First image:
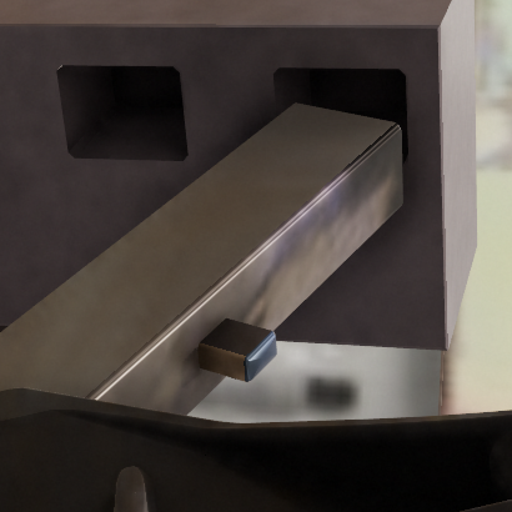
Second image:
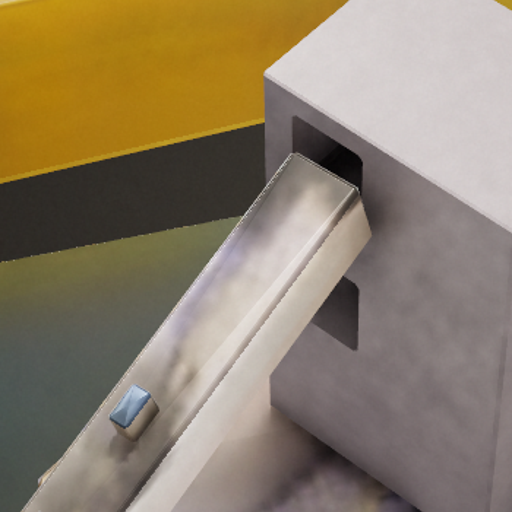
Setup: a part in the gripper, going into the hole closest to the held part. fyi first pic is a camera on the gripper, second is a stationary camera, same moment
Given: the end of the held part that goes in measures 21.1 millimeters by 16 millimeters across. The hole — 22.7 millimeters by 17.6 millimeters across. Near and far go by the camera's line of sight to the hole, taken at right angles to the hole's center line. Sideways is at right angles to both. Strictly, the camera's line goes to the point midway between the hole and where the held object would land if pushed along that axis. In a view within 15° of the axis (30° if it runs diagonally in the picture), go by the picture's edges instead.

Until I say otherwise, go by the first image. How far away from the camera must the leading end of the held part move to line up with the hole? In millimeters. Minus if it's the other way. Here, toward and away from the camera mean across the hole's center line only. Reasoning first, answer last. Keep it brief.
The first image: leading end at (349, 153), hole at (341, 117)
The second image: leading end at (334, 191), hole at (326, 174)
Let g be the gap along the axis, d the offset away from the first image's camera, and s the offset to the right in the first image
s ≈ 4.0 mm
In the first image it looks 4.5 mm out along the axis: 0.41 g + 0.91 d - 0.02 s = 4.5
In the second image it looks 1.0 mm out along the axis: 0.87 g - 0.5 s = 1.0
Solving: g = 3.4 mm, d = 3.5 mm
Answer: -3.5
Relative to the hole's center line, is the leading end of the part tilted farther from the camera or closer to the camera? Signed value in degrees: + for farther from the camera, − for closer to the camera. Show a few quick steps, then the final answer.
Leading end at (349, 153)
50 mm back along its center line: (186, 294)
If it were straight, that would be at (280, 288)
The difference has a component of 57.8 px farther from the camera
At about 5.92 px/mm, that's 57.8 / 5.92 = 9.8 mm
Its rear end leans asin(9.8 / 50) = 11° that way, so its leading end points closer to the camera
Answer: -11
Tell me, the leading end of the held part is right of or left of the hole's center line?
Right
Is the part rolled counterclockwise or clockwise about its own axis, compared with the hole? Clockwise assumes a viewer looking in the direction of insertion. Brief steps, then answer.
Across its leading end, its midline runs from (295, 141) to (405, 164)
Matched to the hole, that would run from (295, 144) to (405, 162)
So it's rolled about 2° clockwise
Answer: Clockwise
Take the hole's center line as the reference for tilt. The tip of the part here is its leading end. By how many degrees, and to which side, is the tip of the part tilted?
13° to the right
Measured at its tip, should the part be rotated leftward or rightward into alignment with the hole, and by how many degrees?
Leftward, 13°
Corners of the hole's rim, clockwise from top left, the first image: (272, 67), (405, 69), (408, 167), (280, 163)
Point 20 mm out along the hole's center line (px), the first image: (316, 163)
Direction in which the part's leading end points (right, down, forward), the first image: [0.51, -0.47, 0.72]
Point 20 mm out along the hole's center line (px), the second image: (258, 235)
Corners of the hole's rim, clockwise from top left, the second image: (291, 112), (362, 158), (360, 234), (292, 189)
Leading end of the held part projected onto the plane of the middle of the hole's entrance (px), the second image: (346, 180)
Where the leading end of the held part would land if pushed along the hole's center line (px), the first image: (353, 145)
